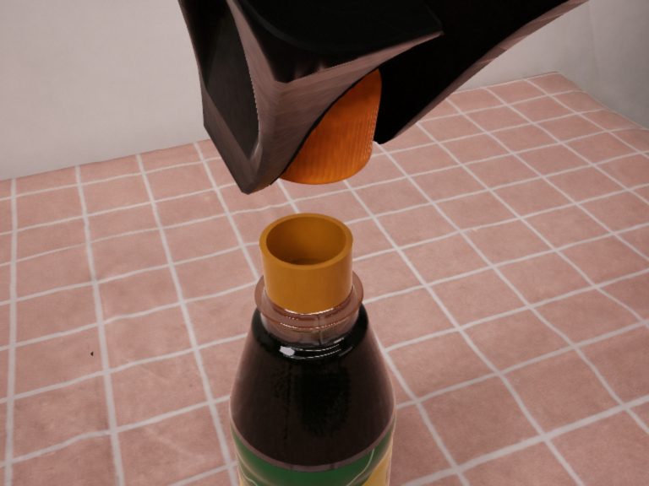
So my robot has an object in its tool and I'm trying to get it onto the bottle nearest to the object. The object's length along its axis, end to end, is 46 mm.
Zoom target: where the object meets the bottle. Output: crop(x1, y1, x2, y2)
crop(180, 80, 480, 380)
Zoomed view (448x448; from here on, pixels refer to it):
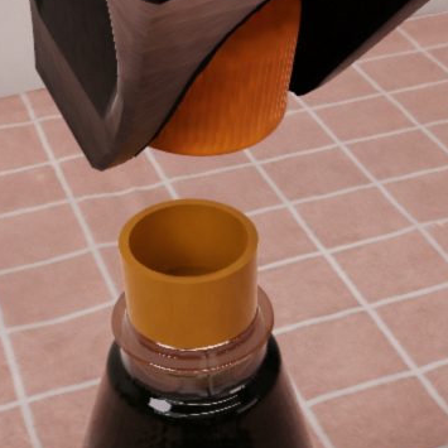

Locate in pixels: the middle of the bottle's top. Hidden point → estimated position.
[188, 238]

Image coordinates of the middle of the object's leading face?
[190, 91]

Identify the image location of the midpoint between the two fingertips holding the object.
[180, 69]

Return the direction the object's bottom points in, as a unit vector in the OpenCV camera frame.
[-0.12, 0.66, 0.74]

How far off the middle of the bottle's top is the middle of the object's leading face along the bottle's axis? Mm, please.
30 mm

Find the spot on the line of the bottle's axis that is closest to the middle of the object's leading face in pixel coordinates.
[182, 87]

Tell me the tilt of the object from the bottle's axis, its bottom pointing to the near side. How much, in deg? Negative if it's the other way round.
-10.8

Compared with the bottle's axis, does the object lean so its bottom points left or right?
left

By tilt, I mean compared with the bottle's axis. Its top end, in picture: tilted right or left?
right

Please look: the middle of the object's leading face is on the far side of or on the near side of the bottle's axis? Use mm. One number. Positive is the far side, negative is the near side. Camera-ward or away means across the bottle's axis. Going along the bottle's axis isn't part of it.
-1

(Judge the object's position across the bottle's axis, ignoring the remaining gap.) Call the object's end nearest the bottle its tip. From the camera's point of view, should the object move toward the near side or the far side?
Toward the far side.

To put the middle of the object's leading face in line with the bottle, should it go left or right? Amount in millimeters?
left, 1 mm
